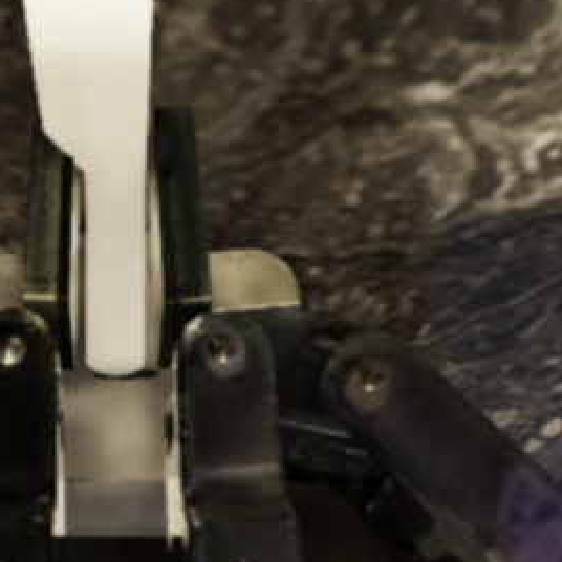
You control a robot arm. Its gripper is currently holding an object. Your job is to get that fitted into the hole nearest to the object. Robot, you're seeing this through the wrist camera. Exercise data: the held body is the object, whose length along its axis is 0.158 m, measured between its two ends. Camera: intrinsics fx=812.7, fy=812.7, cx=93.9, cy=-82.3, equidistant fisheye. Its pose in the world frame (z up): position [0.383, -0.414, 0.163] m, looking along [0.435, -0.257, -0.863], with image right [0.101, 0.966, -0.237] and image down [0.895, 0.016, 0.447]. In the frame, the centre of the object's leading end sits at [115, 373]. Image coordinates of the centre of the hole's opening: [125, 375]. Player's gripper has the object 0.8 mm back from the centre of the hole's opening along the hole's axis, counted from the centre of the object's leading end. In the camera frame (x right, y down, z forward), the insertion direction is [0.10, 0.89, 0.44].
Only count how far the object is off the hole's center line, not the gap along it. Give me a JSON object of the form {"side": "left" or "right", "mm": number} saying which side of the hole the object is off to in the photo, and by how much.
{"side": "left", "mm": 2}
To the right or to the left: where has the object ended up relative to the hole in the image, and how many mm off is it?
To the left, 2 mm
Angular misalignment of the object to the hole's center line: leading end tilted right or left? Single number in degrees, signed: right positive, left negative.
-2
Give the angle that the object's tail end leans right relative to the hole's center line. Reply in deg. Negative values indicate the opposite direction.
+2
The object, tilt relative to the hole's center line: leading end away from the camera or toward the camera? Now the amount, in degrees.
away, 9°
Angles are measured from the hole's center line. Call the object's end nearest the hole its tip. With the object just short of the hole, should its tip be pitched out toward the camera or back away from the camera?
Out toward the camera
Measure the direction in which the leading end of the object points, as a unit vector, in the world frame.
[0.99, -0.09, -0.14]
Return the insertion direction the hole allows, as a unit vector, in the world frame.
[1.00, 0.00, 0.00]
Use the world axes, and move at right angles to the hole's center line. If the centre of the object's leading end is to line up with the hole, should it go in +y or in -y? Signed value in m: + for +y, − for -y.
+0.002
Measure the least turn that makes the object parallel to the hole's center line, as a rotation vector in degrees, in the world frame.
[0, -8, 5]
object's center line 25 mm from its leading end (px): [113, 327]
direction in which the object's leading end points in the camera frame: [0.04, 0.82, 0.57]
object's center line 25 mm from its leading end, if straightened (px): [105, 311]
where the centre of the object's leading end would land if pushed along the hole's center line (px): [116, 374]
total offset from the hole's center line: 0.002 m
